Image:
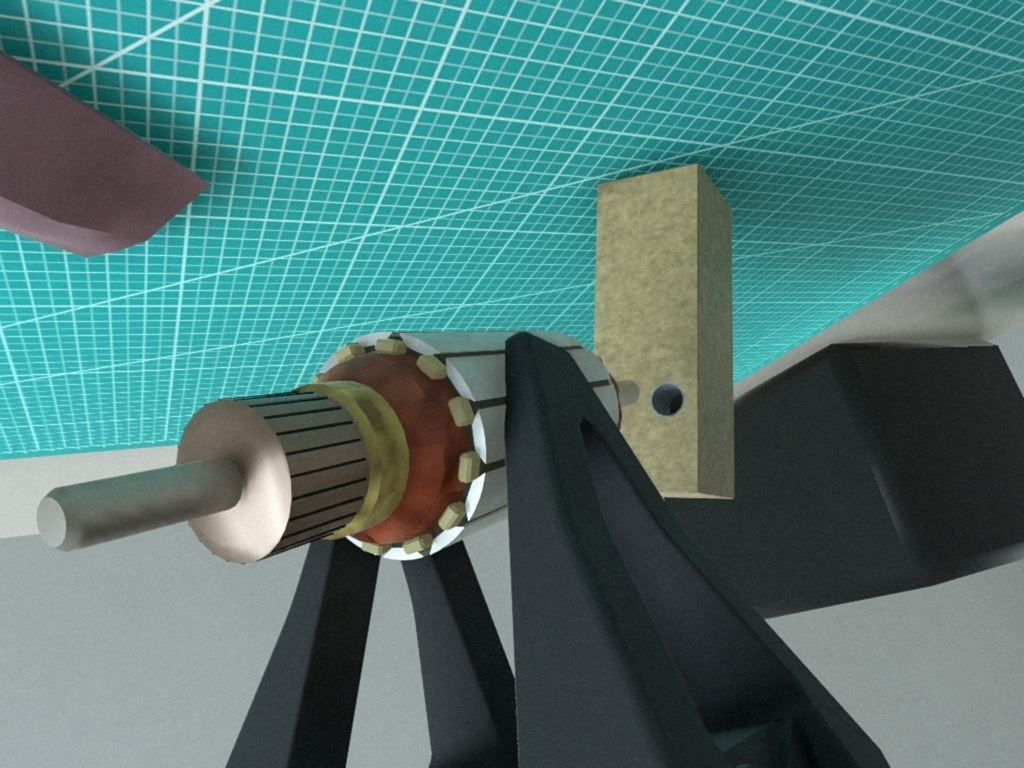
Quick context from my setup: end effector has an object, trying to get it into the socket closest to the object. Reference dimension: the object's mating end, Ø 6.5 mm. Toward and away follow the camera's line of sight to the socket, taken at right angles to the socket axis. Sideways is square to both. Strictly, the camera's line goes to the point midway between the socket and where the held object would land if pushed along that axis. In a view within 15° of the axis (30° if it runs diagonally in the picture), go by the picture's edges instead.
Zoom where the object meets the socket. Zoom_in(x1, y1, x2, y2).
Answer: zoom_in(570, 330, 710, 470)
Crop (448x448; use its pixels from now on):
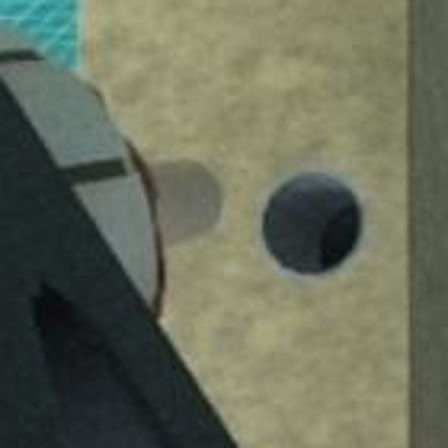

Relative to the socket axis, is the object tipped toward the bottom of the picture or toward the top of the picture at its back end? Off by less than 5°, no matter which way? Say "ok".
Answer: down

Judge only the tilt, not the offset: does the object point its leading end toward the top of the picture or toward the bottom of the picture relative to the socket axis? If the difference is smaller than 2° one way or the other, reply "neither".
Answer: up

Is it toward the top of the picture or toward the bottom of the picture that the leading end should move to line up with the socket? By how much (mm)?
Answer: up, 2 mm

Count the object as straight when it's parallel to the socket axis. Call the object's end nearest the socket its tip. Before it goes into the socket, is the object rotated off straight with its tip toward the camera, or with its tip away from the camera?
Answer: It's rotated with its tip away from the camera.

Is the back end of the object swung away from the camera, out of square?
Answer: No

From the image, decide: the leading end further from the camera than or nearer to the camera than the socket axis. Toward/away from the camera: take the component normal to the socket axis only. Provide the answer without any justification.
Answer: further

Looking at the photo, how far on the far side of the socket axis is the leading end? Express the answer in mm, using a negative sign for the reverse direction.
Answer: 1
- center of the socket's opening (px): (311, 223)
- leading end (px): (186, 199)
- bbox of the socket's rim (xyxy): [262, 172, 361, 274]
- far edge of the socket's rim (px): (266, 203)
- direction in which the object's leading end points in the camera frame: [0.48, -0.07, 0.88]
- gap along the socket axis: 23 mm
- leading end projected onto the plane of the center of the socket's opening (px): (287, 242)
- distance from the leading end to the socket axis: 3 mm
